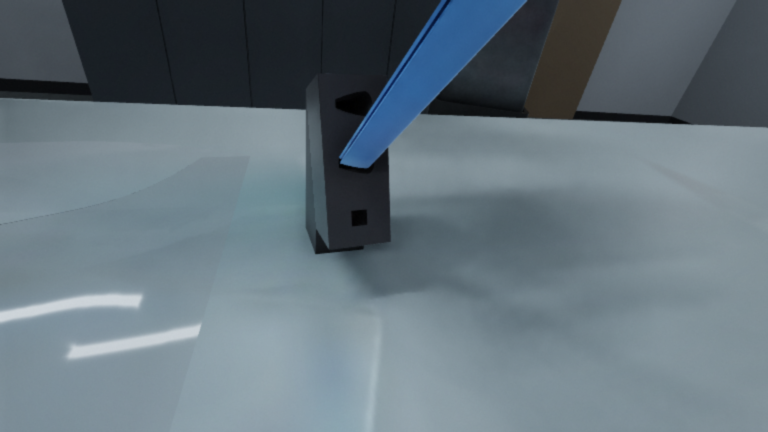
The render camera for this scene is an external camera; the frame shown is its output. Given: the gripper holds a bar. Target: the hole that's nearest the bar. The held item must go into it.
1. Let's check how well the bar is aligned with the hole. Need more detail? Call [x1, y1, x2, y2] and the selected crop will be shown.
[300, 90, 400, 190]
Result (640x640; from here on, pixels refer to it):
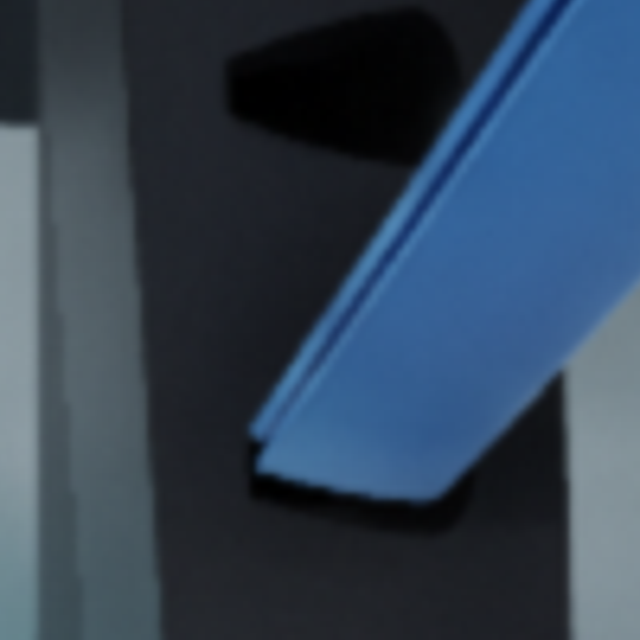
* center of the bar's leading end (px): [356, 444]
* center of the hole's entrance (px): [363, 465]
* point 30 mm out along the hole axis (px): [502, 493]
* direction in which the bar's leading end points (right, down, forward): [-0.34, 0.20, 0.92]
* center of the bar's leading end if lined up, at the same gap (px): [390, 470]
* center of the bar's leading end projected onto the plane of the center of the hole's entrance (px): [331, 440]
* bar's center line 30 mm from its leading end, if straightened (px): [503, 469]
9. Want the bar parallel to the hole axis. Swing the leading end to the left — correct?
no
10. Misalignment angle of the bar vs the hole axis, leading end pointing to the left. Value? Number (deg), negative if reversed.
3.2
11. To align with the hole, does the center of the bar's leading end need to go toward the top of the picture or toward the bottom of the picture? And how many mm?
down, 1.6 mm
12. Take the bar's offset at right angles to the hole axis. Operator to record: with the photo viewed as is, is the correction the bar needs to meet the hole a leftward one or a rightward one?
Rightward
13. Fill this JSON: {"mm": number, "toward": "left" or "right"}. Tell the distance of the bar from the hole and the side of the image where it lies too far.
{"mm": 2.1, "toward": "left"}
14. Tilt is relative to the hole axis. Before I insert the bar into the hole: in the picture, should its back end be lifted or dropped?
Dropped
